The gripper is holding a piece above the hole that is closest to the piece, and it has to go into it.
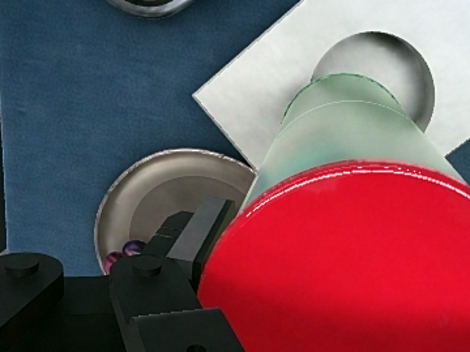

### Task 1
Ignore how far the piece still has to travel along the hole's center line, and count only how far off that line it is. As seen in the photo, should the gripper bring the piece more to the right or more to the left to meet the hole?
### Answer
It should bring it more to the right.
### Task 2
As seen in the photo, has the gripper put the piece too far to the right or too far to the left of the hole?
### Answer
It has put it too far to the left.
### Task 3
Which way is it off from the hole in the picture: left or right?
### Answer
Left
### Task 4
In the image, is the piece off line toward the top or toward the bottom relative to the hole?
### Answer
Toward the bottom
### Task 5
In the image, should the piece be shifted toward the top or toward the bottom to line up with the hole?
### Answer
Toward the top
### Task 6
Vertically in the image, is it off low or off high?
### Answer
Low
